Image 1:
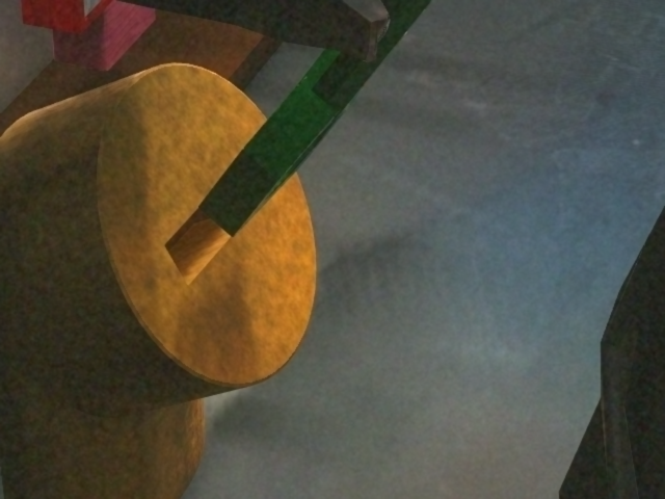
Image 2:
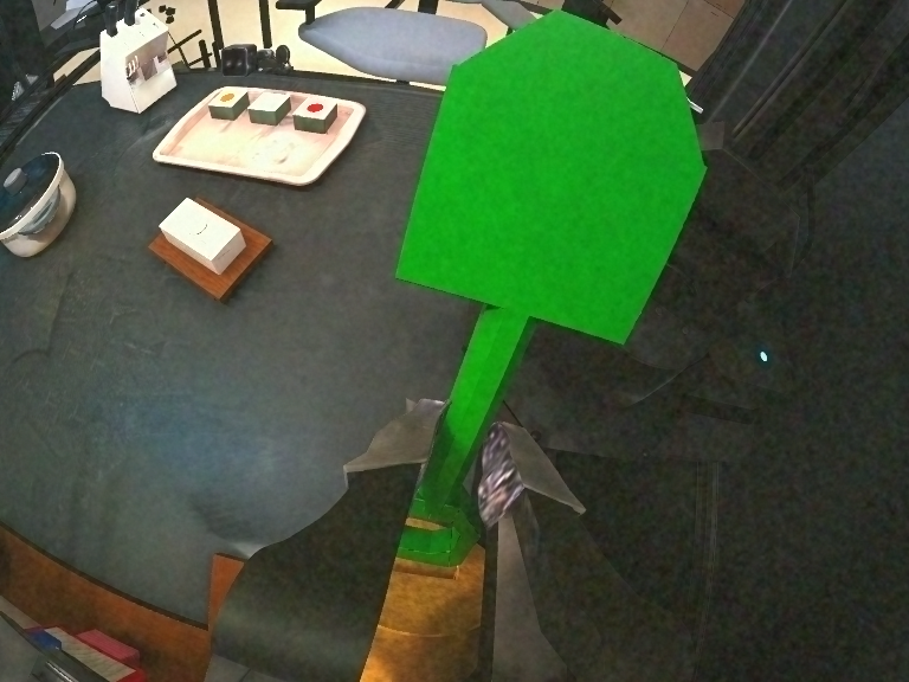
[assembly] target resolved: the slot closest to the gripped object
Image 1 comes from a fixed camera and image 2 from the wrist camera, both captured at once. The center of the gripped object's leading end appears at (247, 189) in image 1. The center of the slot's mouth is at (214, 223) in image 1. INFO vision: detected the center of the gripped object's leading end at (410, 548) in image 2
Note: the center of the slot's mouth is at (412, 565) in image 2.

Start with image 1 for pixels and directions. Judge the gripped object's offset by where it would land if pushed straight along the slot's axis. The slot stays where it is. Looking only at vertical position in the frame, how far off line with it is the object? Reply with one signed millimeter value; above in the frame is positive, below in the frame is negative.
+5.4 mm
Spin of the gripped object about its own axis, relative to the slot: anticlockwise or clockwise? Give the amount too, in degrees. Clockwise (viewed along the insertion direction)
Clockwise, 1°
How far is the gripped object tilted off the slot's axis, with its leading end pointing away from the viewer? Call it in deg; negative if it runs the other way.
12
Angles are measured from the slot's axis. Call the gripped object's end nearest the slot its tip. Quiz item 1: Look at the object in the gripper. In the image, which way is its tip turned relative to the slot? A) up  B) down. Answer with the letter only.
B
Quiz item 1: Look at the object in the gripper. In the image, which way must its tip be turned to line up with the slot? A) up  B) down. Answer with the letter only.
A
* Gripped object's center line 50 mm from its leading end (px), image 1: (345, 66)
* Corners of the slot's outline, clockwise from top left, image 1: (239, 163), (261, 202), (188, 285), (164, 245)
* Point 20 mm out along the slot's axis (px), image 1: (276, 204)
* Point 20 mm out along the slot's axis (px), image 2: (421, 528)
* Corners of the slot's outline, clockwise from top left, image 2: (366, 549), (458, 564), (460, 580), (362, 565)
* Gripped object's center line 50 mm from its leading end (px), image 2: (442, 476)
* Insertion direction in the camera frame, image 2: [-0.22, 0.97, 0.08]
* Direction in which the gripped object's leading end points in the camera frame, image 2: [-0.27, 0.82, 0.51]
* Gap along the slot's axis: 12.3 mm
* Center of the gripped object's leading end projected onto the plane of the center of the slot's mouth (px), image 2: (405, 571)
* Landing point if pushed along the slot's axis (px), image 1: (210, 201)
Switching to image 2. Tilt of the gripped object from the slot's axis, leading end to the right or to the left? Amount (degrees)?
Left, 6°
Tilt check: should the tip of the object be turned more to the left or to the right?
right
